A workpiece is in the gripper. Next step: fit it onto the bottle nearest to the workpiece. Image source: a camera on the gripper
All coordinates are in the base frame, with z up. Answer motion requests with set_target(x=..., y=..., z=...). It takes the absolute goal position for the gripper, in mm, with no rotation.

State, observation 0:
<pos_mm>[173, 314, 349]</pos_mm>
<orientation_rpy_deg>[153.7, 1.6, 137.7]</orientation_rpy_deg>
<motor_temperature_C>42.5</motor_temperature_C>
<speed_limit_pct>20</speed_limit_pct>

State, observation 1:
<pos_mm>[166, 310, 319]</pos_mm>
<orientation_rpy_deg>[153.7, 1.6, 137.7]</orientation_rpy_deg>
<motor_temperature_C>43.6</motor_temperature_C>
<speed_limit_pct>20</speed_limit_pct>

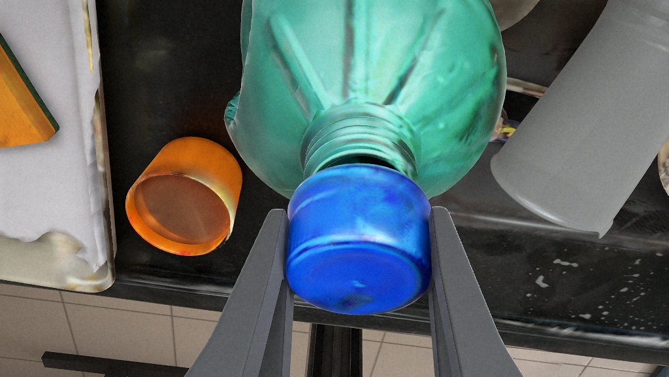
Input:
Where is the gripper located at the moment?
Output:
[166, 310, 319]
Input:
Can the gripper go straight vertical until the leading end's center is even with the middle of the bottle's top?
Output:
set_target(x=166, y=310, z=313)
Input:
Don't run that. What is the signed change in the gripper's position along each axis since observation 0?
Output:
[-7, -4, -30]
